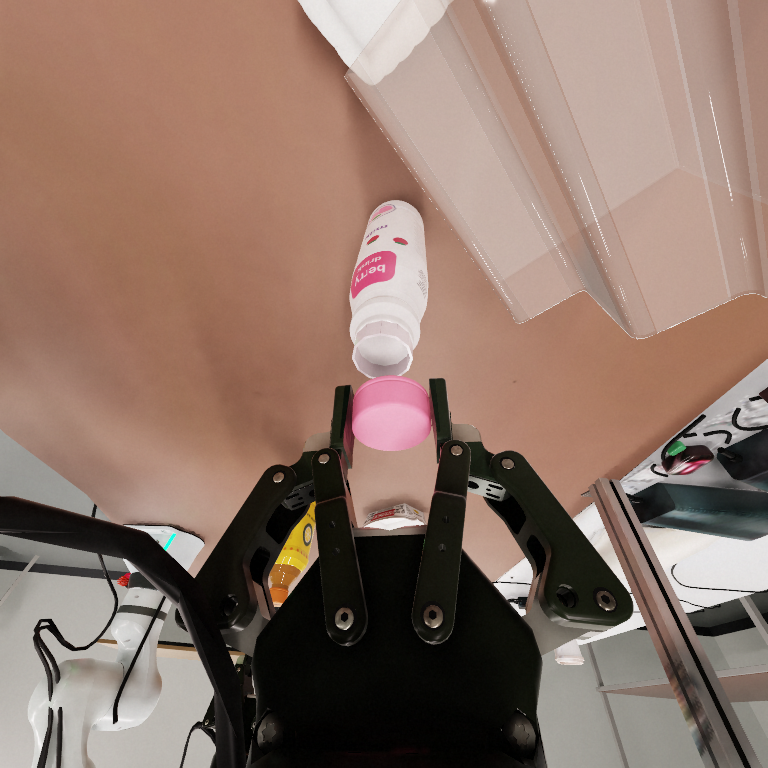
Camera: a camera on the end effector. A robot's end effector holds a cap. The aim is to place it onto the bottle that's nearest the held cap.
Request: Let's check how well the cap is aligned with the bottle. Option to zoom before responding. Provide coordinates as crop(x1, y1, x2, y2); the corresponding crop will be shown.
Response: crop(290, 280, 460, 450)
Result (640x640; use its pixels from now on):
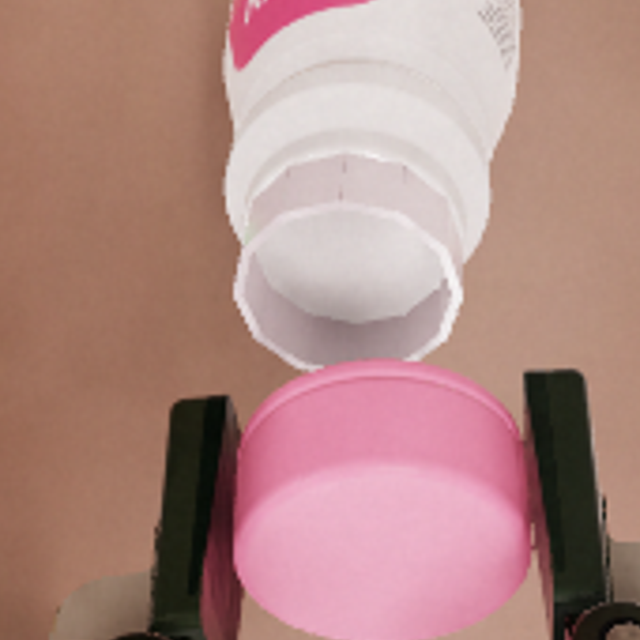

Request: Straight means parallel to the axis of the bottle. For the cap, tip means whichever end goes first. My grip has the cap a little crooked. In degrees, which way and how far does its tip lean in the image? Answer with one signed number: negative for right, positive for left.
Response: 4°

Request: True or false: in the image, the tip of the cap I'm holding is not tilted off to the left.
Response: False

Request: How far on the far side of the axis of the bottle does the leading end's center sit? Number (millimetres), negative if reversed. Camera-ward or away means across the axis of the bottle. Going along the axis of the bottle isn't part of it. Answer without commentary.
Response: 9.4

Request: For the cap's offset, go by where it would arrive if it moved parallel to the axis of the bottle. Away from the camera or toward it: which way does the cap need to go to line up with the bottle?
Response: toward
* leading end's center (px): x=380, y=454
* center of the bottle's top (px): x=347, y=294
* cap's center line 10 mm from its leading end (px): x=381, y=511
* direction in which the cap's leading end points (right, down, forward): [0.00, -0.72, 0.69]
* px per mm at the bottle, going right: 6.8
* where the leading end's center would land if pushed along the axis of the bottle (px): x=387, y=345
